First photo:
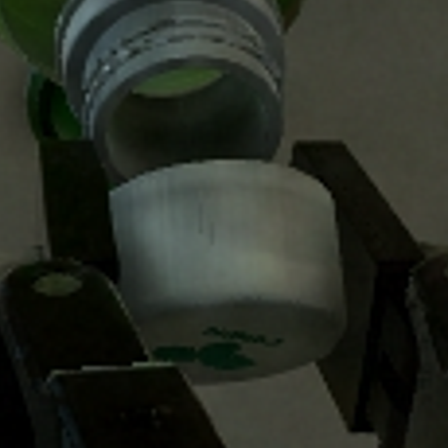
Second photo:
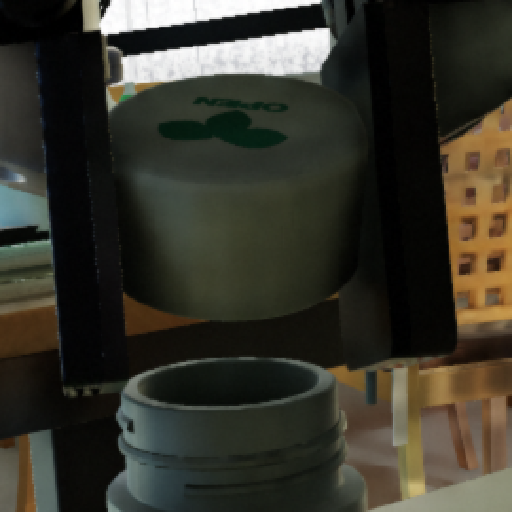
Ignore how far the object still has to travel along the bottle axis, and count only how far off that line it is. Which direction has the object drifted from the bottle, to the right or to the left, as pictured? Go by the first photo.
It has drifted to the right.
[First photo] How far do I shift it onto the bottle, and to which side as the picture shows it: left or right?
1.0 mm to the left
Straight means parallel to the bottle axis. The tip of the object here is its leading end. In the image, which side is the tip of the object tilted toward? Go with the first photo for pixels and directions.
Right
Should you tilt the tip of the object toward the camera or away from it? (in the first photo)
away
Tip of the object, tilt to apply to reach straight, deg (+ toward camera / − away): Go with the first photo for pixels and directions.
-21°
